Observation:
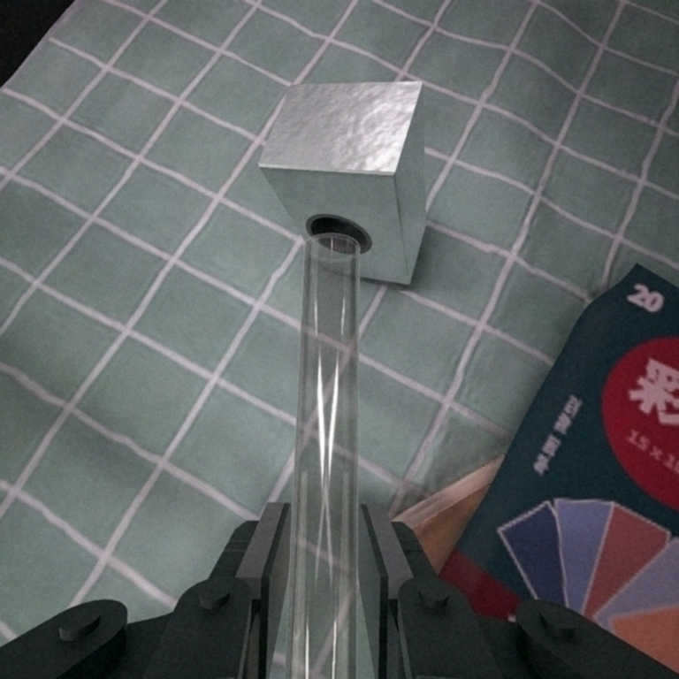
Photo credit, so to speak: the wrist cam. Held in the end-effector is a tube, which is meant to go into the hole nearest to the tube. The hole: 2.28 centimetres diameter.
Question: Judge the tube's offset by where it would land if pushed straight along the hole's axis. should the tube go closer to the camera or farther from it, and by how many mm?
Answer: farther from the camera, 12.8 mm

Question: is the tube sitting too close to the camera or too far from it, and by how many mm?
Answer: too close to the camera, 12.8 mm

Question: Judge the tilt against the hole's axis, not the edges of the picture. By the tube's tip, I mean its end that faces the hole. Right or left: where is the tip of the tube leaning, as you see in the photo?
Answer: left

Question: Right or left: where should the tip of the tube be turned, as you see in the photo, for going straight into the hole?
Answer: right

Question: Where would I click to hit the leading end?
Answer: [331, 247]

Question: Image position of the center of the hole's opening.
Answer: [338, 235]

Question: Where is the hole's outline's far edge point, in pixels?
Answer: [334, 248]

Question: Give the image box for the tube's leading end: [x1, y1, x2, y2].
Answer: [303, 232, 360, 260]

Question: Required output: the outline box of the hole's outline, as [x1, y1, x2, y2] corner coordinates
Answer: [310, 217, 367, 251]

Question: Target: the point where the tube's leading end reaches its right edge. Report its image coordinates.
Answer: [359, 250]

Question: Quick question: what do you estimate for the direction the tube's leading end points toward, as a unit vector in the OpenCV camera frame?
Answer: [0.02, -0.97, 0.22]

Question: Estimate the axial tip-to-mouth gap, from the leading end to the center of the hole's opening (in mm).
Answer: 11.8 mm

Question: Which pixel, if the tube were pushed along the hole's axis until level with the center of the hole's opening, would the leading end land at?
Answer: [341, 217]

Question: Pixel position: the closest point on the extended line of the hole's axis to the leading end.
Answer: [329, 262]
